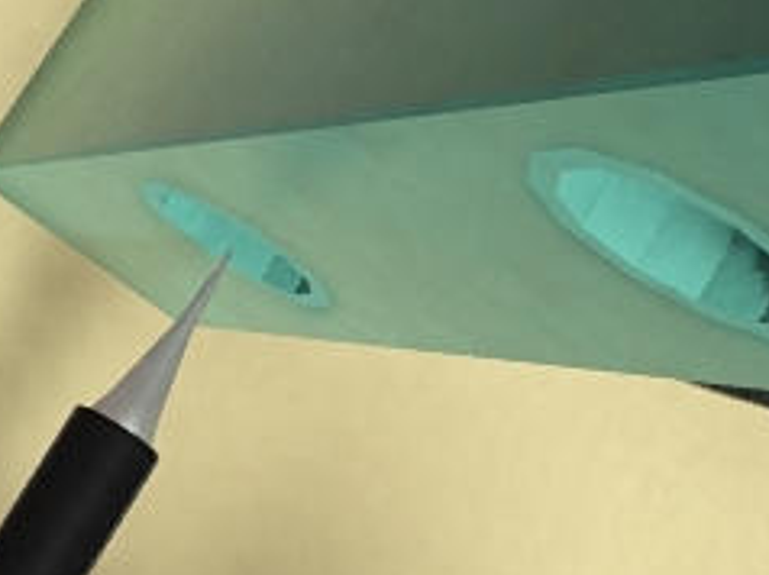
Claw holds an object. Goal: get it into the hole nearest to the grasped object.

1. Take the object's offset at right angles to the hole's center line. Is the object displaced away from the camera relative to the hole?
No
